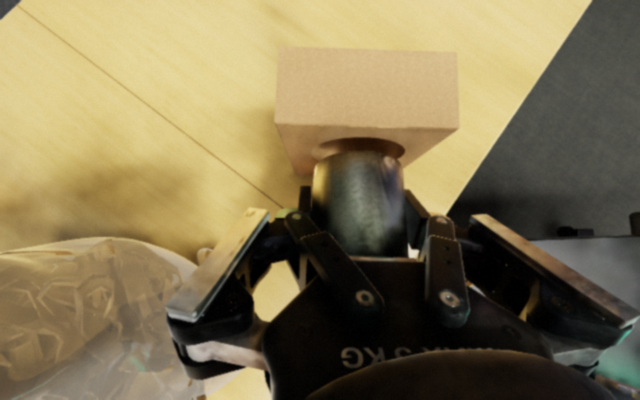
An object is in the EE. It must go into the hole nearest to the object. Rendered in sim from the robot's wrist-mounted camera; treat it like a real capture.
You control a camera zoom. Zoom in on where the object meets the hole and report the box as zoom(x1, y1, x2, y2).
zoom(290, 140, 450, 300)
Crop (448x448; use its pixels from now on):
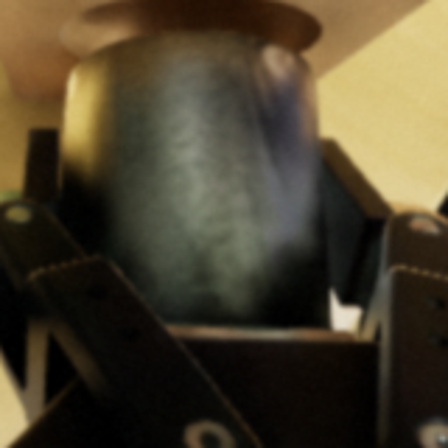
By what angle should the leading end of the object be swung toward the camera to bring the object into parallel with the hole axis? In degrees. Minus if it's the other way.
7
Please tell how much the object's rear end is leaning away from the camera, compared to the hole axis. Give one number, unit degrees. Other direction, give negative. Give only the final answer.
-7
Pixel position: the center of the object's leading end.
(189, 77)
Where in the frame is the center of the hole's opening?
(187, 40)
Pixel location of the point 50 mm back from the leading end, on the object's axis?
(187, 292)
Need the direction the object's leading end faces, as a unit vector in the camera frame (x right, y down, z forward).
[0.05, -0.97, 0.24]
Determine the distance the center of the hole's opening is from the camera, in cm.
16.7 cm
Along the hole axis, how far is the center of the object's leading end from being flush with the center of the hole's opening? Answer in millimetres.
8.1 mm
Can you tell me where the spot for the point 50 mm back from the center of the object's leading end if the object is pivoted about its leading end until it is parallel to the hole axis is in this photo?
(186, 292)
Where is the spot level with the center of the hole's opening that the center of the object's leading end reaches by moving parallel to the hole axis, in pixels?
(189, 44)
